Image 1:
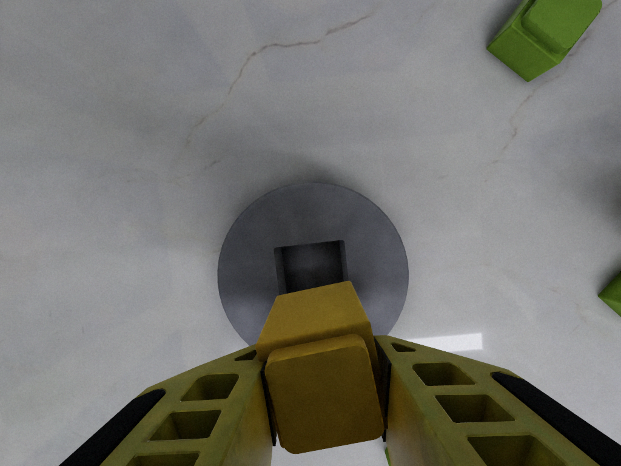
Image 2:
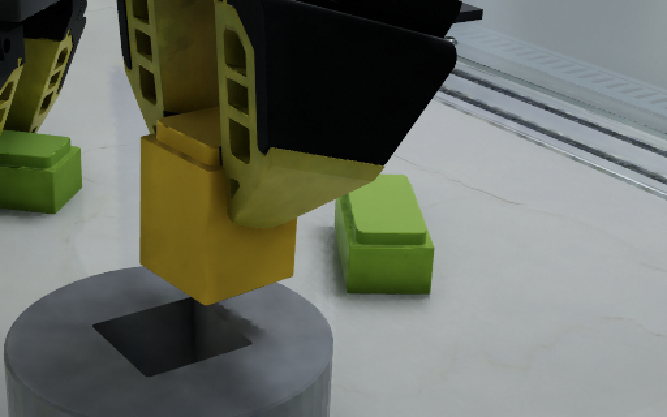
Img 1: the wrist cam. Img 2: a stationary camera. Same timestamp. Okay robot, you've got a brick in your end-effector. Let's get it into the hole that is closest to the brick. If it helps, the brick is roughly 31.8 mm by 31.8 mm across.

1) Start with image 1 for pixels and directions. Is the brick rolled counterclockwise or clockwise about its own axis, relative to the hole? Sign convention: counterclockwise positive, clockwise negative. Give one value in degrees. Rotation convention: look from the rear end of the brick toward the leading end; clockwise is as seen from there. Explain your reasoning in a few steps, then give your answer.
Across its leading end, its midline runs from [284, 331] to [358, 316]
Matched to the hole, that would run from [283, 327] to [359, 320]
So it's rolled about 6° counterclockwise
Answer: 6

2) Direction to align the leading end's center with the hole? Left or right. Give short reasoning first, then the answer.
Leading end at [321, 324], hole at [312, 278]
Gap along the axis ≈ 15.4 mm
Pushed straight in, it lands at [320, 310]
Its miss has a component of 6.1 px right
Scale that way ≈ 2.11 px/mm
Offset = 6.1 / 2.11 = 2.9 mm
Answer: left

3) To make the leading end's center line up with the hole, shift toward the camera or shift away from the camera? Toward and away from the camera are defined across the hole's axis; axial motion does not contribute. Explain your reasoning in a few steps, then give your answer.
Image 1: leading end at [321, 324], hole at [312, 278]
Image 2: leading end at [216, 269], hole at [171, 334]
Let g be the gap along the axis, d the offset away from image 1's camera, and s the offset to the right in image 1
s ≈ 2.9 mm
In image 1 it looks 18.7 mm out along the axis: 0.25 g + 0.97 d - 0.04 s = 18.7
In image 2 it looks 18.0 mm out along the axis: 0.87 g + 0.21 d + 0.45 s = 18.0
Solving: g = 15.5 mm, d = 15.4 mm
Answer: toward

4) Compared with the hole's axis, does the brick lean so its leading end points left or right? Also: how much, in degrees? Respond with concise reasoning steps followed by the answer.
Leading end at [321, 324]
30 mm back along its center line: [323, 368]
If it were straight, that would be at [324, 366]
The difference has a component of 1.1 px left
At about 3.29 px/mm, that's 1.1 / 3.29 = 0.3 mm
Its rear end leans asin(0.3 / 30) = 1° that way, so its leading end points right
Answer: right, 1 deg

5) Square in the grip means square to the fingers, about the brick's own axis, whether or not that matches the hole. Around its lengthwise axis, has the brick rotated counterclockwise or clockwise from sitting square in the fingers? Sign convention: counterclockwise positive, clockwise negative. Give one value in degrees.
10

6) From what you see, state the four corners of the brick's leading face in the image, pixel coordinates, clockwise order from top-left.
[275, 295], [350, 279], [366, 351], [292, 366]

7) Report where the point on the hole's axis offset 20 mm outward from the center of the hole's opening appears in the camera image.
[312, 291]

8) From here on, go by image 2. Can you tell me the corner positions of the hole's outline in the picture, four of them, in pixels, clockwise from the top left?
[90, 325], [193, 296], [254, 344], [147, 378]

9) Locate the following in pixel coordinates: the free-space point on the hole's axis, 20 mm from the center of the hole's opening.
[171, 270]

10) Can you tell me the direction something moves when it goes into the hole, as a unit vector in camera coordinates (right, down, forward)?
[-0.05, 0.92, 0.39]

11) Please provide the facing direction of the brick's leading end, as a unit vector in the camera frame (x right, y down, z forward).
[-0.07, 0.92, 0.39]

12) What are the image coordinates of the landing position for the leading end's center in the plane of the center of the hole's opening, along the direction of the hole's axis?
[216, 317]
